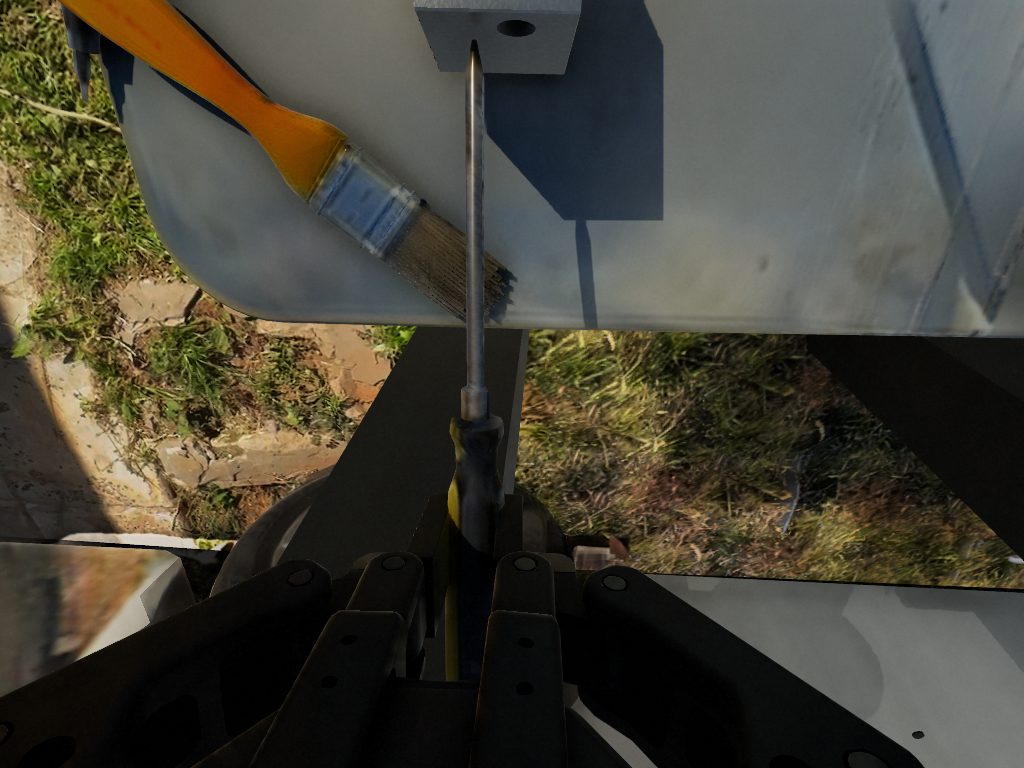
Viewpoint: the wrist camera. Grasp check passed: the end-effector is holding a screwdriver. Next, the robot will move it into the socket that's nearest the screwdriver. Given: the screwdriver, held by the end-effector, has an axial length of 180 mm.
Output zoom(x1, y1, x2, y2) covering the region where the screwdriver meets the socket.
zoom(380, 0, 600, 220)
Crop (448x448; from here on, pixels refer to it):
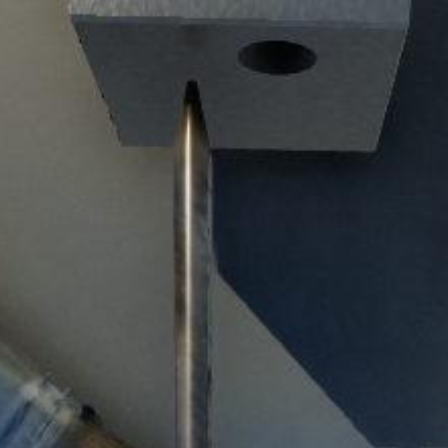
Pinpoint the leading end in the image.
(192, 82)
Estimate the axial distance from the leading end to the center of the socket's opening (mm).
2
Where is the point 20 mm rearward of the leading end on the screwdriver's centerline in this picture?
(191, 267)
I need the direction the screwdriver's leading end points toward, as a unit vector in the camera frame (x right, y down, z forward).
[0.02, -0.98, -0.21]
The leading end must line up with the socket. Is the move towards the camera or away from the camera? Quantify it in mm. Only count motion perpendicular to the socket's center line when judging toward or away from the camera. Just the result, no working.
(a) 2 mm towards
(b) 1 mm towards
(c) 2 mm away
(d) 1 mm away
a
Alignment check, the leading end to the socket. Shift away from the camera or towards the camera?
towards
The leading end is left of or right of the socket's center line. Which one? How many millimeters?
10 mm left
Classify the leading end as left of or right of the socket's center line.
left
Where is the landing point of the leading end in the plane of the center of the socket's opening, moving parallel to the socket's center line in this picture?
(192, 62)
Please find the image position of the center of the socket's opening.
(277, 58)
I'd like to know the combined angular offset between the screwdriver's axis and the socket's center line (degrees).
1
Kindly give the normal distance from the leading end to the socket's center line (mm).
10
